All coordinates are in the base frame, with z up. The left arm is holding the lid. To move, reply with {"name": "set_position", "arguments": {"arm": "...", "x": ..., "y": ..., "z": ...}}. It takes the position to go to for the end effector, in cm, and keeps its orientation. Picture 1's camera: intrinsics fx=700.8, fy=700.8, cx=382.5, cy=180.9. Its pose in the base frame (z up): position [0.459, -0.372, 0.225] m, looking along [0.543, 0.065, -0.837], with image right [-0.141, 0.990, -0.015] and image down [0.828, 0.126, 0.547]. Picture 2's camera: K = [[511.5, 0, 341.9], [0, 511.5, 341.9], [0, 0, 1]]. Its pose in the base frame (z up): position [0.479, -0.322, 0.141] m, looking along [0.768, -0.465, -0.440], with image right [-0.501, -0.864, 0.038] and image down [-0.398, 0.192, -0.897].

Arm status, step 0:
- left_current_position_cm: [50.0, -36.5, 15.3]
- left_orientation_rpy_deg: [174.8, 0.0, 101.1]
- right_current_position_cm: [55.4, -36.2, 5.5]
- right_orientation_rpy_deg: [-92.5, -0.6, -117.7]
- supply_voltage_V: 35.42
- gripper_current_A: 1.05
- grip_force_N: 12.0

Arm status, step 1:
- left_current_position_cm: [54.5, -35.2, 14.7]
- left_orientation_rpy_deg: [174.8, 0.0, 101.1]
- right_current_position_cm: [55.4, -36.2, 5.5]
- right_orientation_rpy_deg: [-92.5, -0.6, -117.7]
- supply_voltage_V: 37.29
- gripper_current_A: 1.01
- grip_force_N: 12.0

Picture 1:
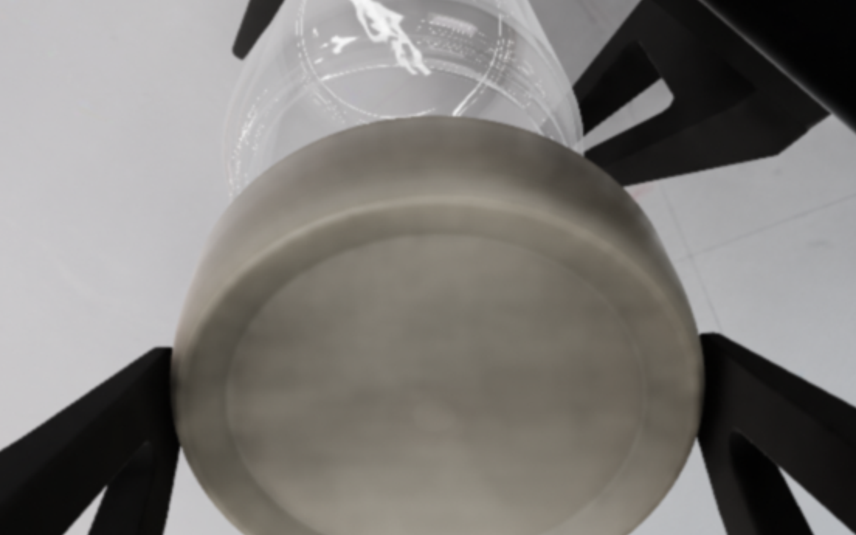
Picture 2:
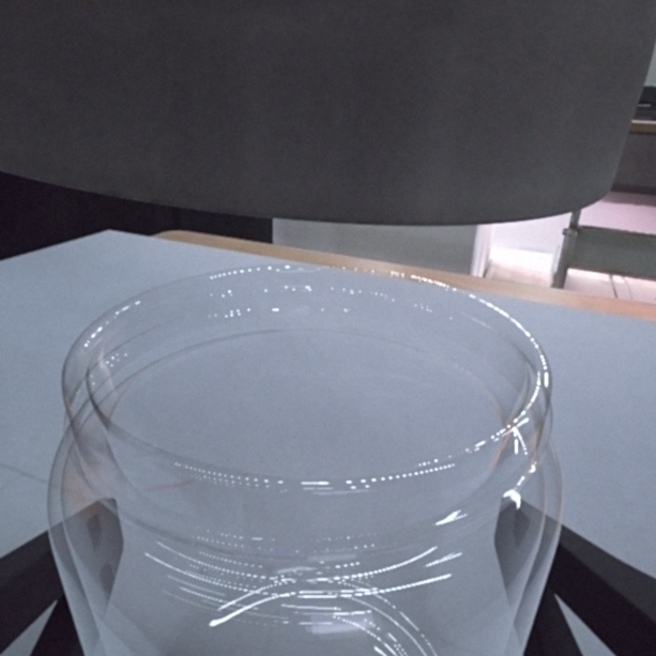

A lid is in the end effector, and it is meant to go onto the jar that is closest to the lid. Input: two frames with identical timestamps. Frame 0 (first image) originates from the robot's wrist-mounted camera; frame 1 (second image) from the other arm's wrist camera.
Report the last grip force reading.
12.0 N
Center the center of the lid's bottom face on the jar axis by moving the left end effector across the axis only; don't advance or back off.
{"name": "set_position", "arguments": {"arm": "left", "x": 54.3, "y": -35.7, "z": 14.7}}
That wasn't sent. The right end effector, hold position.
{"name": "set_position", "arguments": {"arm": "right", "x": 55.4, "y": -36.2, "z": 5.5}}
